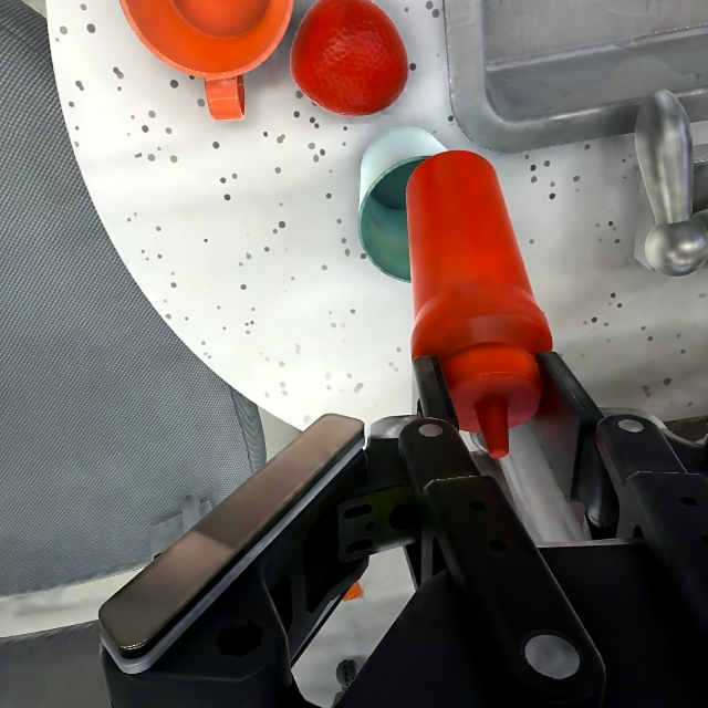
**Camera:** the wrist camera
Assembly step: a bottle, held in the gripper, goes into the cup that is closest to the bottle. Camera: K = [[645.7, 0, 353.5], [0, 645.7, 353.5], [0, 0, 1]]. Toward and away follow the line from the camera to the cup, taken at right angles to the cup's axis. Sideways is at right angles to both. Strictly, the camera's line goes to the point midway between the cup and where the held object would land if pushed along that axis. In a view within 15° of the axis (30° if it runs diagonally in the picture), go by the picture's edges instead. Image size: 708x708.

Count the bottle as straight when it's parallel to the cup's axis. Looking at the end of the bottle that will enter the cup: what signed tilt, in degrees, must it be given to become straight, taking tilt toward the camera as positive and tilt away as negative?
-16°
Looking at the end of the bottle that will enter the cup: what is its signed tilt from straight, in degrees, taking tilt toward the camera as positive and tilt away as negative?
16°
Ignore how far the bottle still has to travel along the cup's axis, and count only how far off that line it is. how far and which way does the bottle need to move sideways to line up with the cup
13.5 mm left
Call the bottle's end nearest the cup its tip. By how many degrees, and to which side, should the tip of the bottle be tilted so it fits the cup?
10° to the left
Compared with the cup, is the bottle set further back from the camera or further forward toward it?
Further forward
